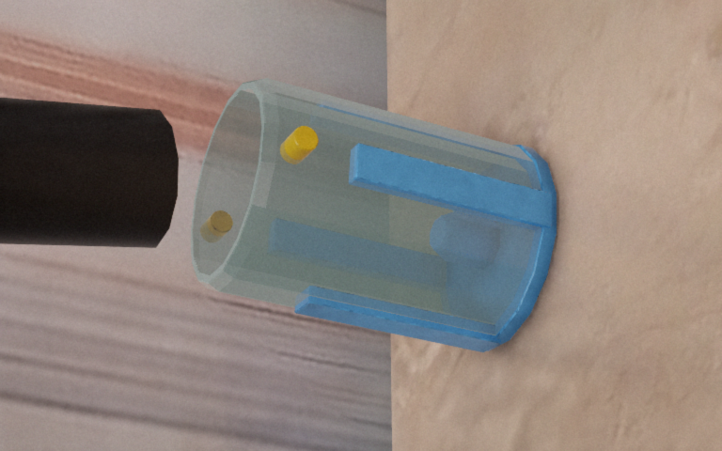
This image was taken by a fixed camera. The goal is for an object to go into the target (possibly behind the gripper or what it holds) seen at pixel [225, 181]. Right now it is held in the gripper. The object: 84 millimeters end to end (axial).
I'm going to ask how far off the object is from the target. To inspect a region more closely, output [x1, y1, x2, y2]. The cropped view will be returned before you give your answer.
[0, 0, 450, 450]
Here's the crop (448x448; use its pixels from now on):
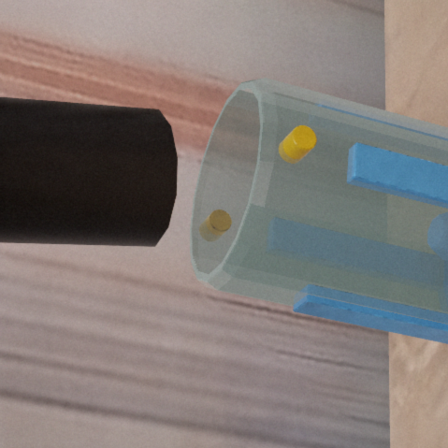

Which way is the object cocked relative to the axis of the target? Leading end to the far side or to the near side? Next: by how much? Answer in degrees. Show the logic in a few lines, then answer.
If it were straight, the object would be seen about 77° from end-on
It's seen about 68° from end-on
Its back end leans 77 - 68 = 9° to the near side, so its leading end points to the far side
=> 9° to the far side

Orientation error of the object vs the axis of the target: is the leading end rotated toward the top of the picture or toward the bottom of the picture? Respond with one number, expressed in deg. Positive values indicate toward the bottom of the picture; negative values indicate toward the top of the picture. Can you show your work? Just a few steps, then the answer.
Leading end at (151, 178)
30 mm back along its center line: (25, 172)
If it were straight, that would be at (24, 148)
The difference has a component of 22.5 px toward the bottom of the picture
At about 4.42 px/mm, that's 22.5 / 4.42 = 5.1 mm
Its back end leans asin(5.1 / 30) = 10° that way, so its leading end points toward the top of the picture
=> -10

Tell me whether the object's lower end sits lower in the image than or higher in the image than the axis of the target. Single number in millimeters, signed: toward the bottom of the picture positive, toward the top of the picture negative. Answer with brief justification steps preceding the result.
Leading end at (151, 178), target at (224, 180)
Gap along the axis ≈ 17.3 mm
Pushed straight in, it lands at (220, 195)
Its miss has a component of 14.8 px toward the bottom of the picture
Scale that way ≈ 4.18 px/mm
Offset = 14.8 / 4.18 = 3.5 mm
=> +3.5

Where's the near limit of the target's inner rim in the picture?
(252, 186)

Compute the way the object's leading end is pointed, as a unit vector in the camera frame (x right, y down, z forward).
[0.87, 0.03, 0.50]

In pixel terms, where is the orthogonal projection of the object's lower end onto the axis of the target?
(155, 164)
